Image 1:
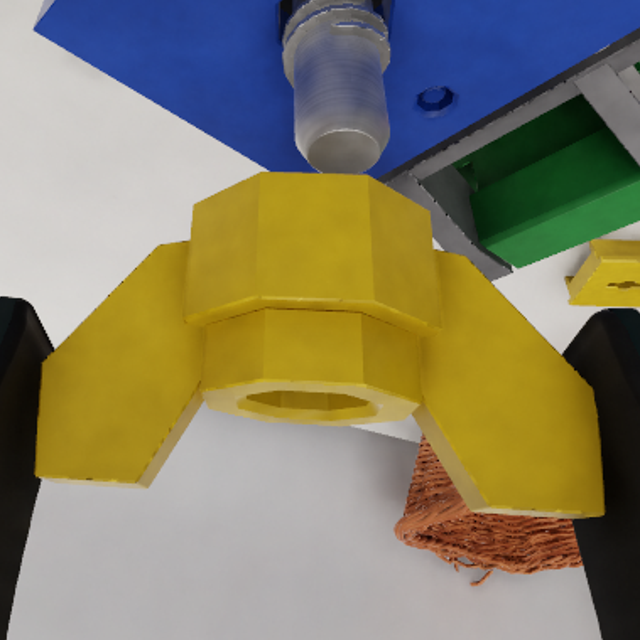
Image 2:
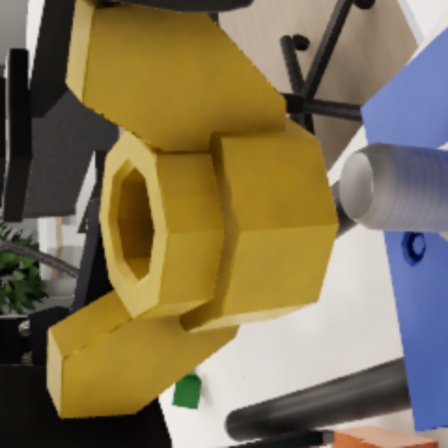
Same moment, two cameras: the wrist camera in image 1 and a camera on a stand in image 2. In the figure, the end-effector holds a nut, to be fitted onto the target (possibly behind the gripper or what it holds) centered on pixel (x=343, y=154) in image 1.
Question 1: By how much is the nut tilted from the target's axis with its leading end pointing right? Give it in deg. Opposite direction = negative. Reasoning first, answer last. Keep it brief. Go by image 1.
Leading end at [307, 224]
30 mm back along its center line: [307, 430]
If it were straight, that would be at [313, 421]
The difference has a component of 7.6 px left
At about 7.83 px/mm, that's 7.6 / 7.83 = 1.0 mm
Its tail end leans asin(1.0 / 30) = 2° that way, so its leading end points right
Final answer: +2
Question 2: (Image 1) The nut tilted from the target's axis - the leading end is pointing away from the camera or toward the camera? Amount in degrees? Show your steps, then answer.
If it were straight, the nut would be seen about 55° from end-on
It's seen about 64° from end-on
Its tail end leans 64 - 55 = 9° away from the camera, so its leading end points toward the camera
Final answer: toward, 9°
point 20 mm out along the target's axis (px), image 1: [351, 257]
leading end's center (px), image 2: [276, 214]
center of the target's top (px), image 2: [355, 184]
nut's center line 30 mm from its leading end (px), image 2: [111, 225]
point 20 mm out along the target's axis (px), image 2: [251, 178]
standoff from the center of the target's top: 14.0 mm
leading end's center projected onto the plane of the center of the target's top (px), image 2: [347, 217]
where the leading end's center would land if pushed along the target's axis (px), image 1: [305, 156]
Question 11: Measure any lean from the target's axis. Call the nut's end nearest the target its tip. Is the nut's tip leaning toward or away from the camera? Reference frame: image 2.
It's leaning away from the camera.
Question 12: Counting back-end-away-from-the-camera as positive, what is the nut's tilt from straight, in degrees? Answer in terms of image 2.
-8 degrees
